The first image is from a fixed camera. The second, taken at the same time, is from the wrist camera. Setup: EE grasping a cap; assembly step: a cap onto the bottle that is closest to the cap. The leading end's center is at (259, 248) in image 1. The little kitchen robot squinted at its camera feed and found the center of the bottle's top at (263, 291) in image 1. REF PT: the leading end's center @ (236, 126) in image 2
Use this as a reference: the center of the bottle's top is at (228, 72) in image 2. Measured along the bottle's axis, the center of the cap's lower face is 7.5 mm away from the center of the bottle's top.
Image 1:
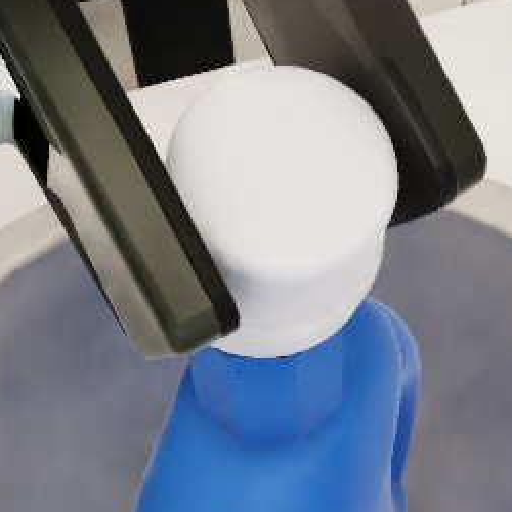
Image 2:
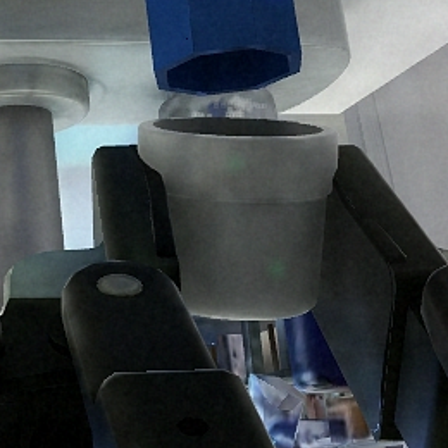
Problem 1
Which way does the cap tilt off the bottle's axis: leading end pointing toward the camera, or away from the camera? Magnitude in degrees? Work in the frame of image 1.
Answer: 23° away
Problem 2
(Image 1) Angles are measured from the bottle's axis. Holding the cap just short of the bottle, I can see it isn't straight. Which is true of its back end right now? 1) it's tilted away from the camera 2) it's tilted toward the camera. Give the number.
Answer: 2
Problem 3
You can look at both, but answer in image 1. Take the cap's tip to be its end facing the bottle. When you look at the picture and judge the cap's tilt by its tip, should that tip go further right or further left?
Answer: The tip should go further right.
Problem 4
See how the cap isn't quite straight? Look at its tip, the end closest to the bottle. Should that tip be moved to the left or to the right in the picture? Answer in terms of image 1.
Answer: Right
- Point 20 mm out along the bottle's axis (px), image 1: (253, 168)
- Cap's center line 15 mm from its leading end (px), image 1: (274, 197)
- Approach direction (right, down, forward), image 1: [0.06, 0.65, 0.75]
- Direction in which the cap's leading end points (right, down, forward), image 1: [-0.08, 0.31, 0.95]
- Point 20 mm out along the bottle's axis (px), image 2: (250, 220)
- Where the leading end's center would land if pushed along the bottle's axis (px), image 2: (228, 72)
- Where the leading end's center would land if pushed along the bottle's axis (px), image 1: (263, 291)
